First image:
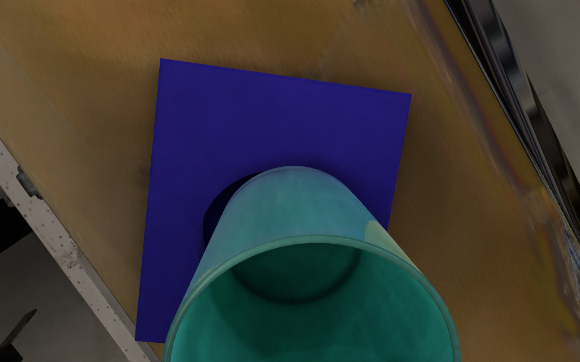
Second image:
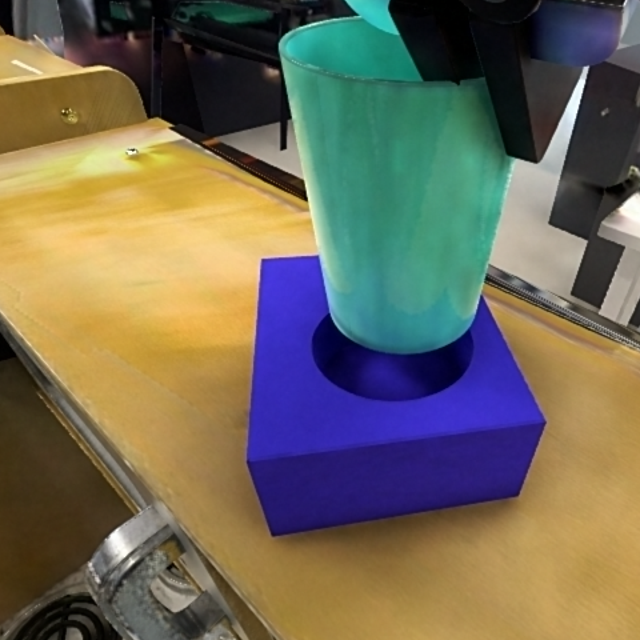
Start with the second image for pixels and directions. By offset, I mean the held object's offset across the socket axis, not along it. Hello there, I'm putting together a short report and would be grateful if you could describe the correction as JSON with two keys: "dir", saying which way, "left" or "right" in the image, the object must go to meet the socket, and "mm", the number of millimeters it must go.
{"dir": "left", "mm": 2.5}

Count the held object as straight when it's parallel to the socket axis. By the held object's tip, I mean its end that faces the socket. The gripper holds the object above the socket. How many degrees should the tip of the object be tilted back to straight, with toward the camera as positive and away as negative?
+2°

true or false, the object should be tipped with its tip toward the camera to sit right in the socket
true

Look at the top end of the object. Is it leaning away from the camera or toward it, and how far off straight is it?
Toward the camera, 2 degrees

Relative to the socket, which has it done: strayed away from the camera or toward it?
away

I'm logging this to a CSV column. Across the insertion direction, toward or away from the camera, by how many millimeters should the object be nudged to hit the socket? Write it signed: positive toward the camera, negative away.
6.5

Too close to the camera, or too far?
Too far.
